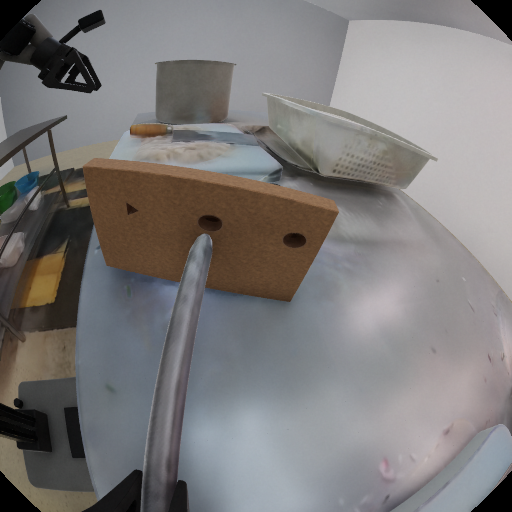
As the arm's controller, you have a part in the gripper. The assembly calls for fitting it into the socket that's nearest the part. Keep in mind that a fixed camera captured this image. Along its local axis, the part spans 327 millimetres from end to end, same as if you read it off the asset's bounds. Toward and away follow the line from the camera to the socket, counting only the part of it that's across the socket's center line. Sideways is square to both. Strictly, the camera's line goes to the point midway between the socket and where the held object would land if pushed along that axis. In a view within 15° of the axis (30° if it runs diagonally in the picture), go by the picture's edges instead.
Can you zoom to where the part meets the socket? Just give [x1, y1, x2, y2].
[140, 170, 260, 290]
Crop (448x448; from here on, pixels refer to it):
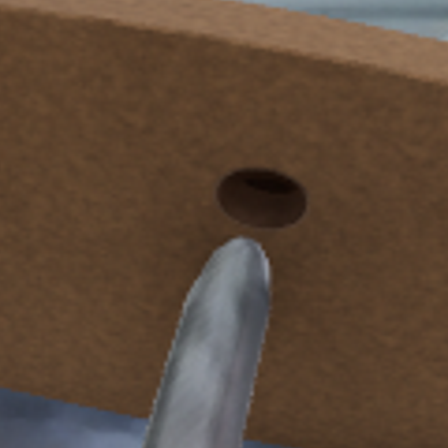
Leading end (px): [245, 245]
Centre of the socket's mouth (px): [261, 199]
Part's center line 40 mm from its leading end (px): [196, 435]
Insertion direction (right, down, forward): [0.04, -0.68, 0.73]
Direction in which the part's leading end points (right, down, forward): [0.06, -0.78, 0.63]
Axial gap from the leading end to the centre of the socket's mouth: 13.6 mm
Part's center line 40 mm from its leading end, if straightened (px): [192, 413]
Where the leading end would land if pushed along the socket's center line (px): [259, 202]
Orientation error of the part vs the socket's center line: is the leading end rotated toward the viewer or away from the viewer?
Toward
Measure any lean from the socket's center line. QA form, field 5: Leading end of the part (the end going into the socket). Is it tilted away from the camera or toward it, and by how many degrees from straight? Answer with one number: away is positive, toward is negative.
-8°
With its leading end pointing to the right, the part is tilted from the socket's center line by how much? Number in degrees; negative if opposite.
-2
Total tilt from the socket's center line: 8 degrees
